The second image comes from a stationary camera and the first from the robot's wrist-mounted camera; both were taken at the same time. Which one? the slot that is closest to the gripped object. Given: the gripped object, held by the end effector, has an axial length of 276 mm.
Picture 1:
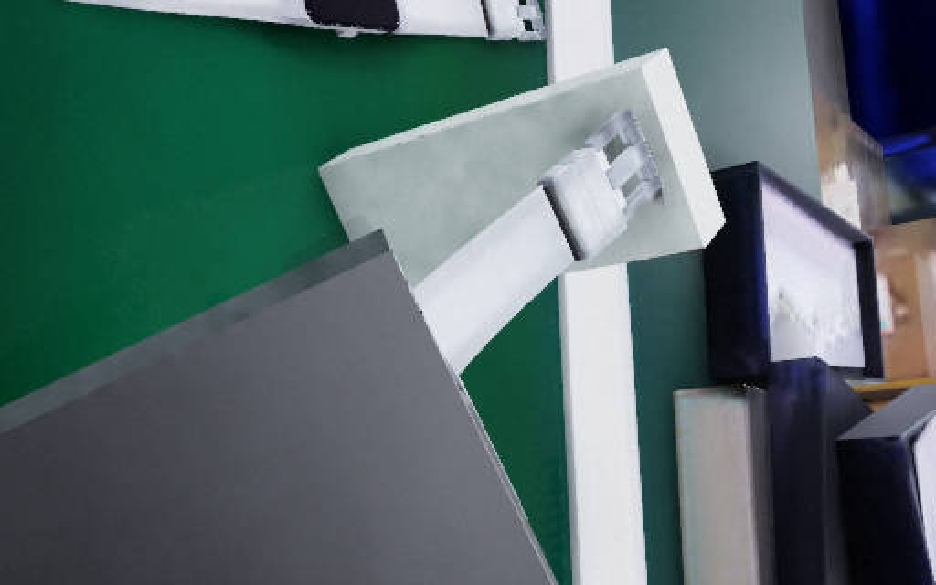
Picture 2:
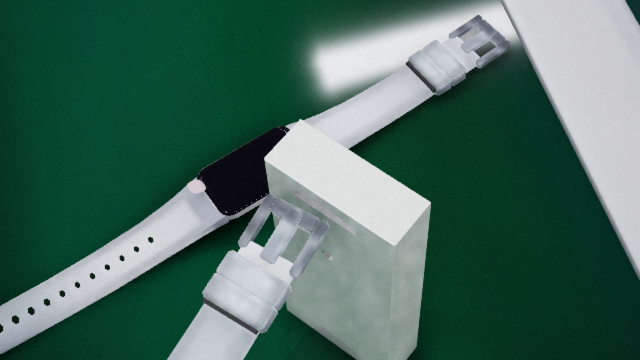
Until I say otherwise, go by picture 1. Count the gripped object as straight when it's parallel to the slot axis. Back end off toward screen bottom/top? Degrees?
Toward screen bottom, 9°

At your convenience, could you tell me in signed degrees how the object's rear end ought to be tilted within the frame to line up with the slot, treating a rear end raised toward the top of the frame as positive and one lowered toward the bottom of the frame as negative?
+9°

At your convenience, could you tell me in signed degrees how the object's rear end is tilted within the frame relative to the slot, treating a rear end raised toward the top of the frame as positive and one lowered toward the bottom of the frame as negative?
-9°

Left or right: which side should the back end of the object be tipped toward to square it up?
Right

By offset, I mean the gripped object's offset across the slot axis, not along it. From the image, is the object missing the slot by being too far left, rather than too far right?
No

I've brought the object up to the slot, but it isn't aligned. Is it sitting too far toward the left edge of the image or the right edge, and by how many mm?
The right edge, 1.3 mm

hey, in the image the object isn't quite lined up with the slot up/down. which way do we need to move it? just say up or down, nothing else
down

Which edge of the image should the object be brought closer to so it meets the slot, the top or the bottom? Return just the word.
bottom
